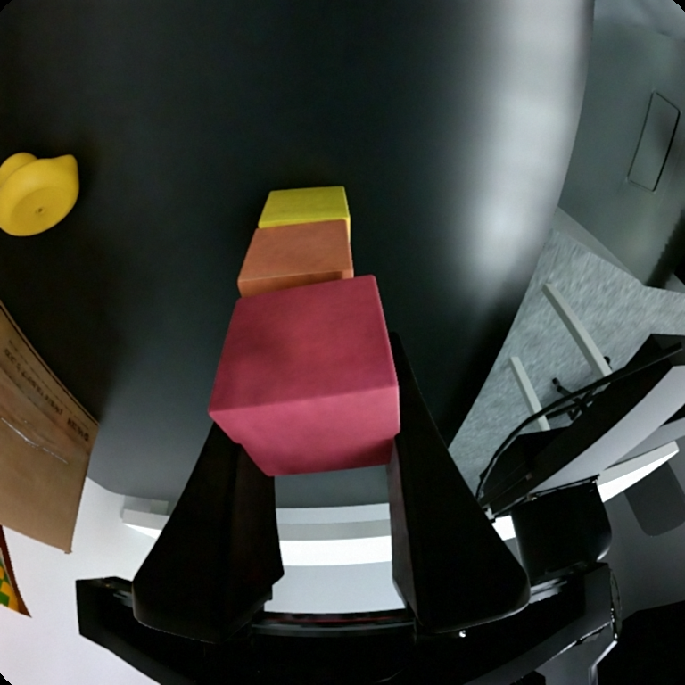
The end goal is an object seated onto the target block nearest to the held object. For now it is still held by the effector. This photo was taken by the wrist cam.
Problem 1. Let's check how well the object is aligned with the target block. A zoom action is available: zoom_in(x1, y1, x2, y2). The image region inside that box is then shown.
zoom_in(110, 160, 460, 510)
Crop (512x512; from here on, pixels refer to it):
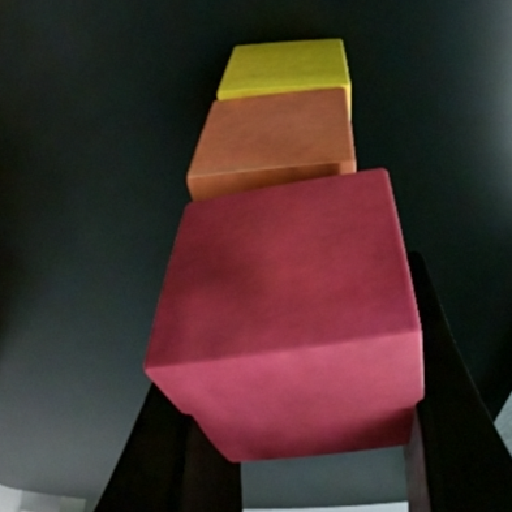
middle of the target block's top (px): [280, 234]
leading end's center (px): [303, 252]
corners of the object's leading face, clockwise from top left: [184, 201], [386, 165], [401, 295], [242, 317]
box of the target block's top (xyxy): [182, 159, 362, 292]
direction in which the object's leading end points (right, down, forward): [-0.05, -0.72, 0.69]
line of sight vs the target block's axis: 42.8°
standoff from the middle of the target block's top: 11 mm
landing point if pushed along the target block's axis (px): [303, 215]
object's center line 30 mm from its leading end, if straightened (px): [304, 388]
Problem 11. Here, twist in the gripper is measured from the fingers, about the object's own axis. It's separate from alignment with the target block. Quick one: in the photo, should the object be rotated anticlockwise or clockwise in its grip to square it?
It should be rotated clockwise in its grip.
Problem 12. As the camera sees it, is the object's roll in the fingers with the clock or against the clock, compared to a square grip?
against the clock
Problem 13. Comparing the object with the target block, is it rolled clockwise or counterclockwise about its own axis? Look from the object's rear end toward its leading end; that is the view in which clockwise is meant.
counterclockwise
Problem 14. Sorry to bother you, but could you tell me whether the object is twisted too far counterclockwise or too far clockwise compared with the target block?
Counterclockwise
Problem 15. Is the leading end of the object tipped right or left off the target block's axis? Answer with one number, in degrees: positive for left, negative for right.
-0.5
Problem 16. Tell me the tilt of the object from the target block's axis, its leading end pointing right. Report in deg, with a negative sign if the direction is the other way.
0.5
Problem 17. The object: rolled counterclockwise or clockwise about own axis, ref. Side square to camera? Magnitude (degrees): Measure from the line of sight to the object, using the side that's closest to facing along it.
counterclockwise, 13.1°
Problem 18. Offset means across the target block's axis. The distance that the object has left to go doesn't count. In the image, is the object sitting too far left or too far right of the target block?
Right
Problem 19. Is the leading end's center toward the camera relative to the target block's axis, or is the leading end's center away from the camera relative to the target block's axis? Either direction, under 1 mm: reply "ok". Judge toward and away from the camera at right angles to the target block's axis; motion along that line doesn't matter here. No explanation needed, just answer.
toward
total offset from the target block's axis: 7 mm
